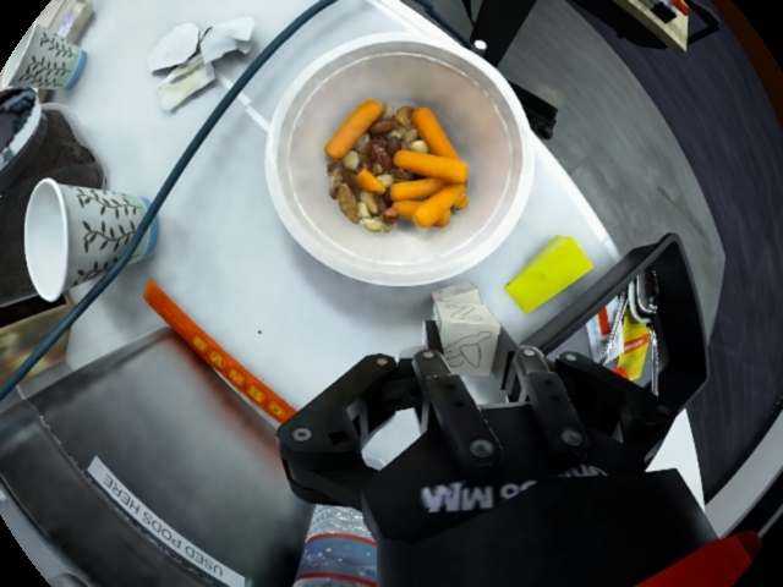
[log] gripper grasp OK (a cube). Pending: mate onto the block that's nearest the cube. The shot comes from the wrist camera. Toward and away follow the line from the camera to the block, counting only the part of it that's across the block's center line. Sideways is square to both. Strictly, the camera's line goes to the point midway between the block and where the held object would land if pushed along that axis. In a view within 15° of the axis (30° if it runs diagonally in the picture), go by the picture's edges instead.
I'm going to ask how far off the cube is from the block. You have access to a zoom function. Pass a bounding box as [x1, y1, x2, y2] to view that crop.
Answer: [410, 260, 540, 390]
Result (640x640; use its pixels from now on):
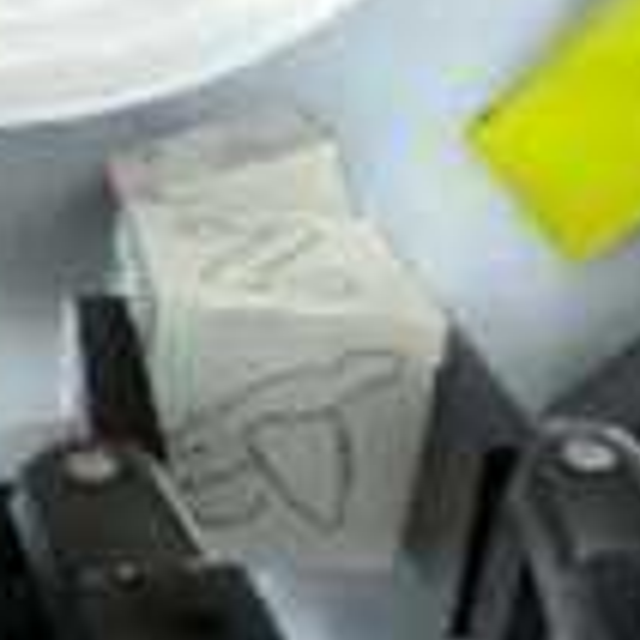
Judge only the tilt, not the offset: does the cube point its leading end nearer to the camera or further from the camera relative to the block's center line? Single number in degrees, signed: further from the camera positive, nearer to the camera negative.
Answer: -5
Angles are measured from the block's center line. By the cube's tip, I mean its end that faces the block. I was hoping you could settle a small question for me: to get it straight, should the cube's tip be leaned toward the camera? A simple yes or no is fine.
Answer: No
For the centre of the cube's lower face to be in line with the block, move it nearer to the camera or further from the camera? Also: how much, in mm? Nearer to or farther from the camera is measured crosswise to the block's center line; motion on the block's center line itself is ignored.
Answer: further, 4.3 mm
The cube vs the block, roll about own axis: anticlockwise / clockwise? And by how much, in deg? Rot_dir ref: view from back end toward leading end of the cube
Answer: clockwise, 22 deg
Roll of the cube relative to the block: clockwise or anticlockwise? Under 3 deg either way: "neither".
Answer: clockwise
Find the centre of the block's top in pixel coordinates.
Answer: [257, 274]
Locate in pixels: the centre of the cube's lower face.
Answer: [232, 329]
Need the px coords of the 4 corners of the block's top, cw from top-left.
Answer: [116, 205], [338, 135], [389, 340], [176, 407]
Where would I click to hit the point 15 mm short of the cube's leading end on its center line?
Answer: [256, 383]
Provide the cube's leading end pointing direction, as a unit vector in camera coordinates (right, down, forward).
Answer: [0.02, -0.30, 0.95]
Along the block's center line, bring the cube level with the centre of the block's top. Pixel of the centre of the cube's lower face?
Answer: [203, 269]
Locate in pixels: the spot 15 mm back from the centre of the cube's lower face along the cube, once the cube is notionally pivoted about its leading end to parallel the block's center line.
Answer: [254, 373]
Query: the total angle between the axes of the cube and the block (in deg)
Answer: 5 deg
